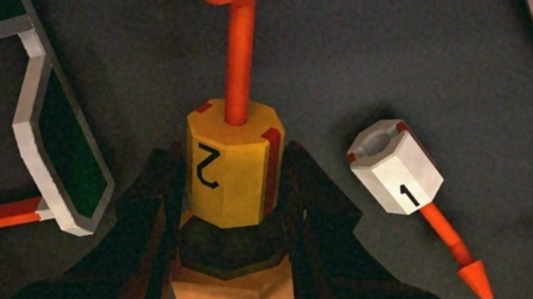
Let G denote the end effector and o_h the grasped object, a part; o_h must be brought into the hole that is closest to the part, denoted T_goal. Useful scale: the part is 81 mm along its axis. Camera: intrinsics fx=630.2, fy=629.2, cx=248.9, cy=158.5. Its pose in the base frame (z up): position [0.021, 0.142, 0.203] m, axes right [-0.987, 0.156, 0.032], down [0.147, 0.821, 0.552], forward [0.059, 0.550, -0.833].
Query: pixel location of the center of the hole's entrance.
(237, 233)

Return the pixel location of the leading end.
(231, 200)

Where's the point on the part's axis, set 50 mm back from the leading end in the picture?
(240, 38)

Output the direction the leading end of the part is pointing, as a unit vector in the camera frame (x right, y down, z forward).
[-0.06, 0.81, 0.58]

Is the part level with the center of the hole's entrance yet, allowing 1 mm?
no

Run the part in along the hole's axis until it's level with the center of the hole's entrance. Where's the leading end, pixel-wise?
(239, 237)

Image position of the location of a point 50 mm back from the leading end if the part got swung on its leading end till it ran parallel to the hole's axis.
(195, 37)

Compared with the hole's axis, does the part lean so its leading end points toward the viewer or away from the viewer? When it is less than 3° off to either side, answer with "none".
away

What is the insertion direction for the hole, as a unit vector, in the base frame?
[0.00, 1.00, 0.00]

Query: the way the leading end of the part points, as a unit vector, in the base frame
[0.21, 0.98, -0.04]

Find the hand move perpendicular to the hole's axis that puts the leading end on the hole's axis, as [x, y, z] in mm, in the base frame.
[0.5, 0.0, -2.0]

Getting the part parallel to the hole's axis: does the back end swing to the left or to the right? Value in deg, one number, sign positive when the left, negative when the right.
12

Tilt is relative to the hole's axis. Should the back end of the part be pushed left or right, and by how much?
Left, 12°

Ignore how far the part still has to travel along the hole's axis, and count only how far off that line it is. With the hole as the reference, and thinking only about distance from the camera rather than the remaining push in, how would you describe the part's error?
Closer to the camera than the target

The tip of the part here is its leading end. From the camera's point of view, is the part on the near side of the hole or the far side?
The near side.
